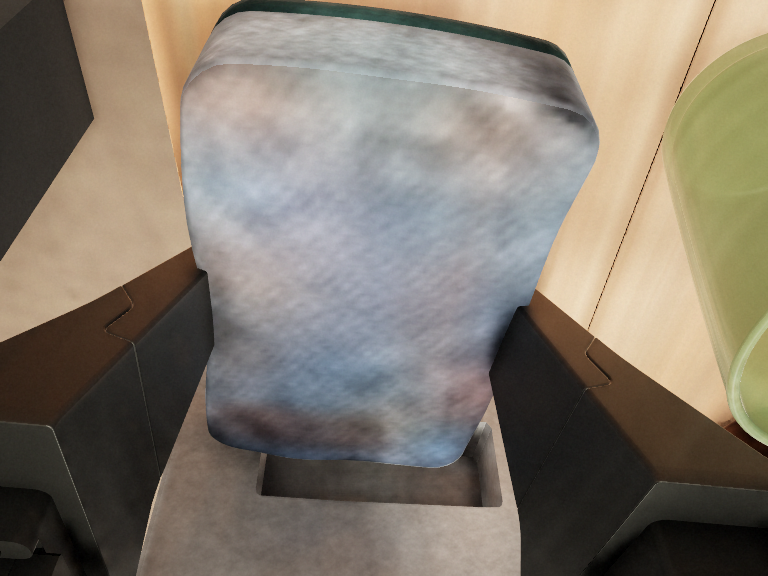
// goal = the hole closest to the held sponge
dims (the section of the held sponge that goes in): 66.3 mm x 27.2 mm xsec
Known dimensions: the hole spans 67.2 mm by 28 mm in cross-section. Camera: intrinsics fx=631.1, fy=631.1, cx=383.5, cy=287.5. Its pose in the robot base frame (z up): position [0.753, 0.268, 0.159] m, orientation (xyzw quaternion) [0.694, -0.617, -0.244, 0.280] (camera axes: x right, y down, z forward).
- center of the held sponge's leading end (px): (338, 422)
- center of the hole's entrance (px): (381, 456)
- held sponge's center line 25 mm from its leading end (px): (347, 366)
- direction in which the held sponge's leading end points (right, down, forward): [-0.14, 0.70, 0.70]
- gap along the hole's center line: 0.79 cm
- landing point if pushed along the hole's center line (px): (336, 438)
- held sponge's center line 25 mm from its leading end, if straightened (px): (345, 365)
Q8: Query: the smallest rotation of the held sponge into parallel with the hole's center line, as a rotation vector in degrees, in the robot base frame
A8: [0, 1, 1]
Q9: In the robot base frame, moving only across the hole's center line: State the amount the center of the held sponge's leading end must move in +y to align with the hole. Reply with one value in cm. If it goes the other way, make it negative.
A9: -1.30
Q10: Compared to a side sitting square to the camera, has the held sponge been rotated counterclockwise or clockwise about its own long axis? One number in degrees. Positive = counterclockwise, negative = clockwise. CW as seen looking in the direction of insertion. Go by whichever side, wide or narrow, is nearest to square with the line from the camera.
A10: 3.7
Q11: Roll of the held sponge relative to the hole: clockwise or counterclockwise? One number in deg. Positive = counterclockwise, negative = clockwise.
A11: -1.4
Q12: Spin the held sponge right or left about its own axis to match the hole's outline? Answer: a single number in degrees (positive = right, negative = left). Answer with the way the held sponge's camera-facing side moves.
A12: 1.4
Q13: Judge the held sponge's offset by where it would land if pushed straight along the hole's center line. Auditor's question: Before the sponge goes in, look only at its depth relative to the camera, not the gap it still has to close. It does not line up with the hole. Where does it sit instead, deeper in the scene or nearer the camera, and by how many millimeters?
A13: Deeper in the scene, 3.6 mm
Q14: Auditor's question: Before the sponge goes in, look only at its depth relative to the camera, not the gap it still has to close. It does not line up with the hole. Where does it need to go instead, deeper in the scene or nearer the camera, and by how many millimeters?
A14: Nearer the camera, 3.6 mm
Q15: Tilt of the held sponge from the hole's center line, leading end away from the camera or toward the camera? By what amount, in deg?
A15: 0.9° away
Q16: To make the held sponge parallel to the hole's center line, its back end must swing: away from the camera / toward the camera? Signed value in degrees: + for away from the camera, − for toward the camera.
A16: 0.9
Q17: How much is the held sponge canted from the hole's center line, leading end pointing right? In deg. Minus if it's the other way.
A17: -1.2
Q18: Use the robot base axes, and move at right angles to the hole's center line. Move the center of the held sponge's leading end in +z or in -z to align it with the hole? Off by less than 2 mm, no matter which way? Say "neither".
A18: +z
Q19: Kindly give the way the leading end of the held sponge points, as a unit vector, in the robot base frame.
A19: [-1.00, 0.02, -0.02]
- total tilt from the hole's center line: 1.5°
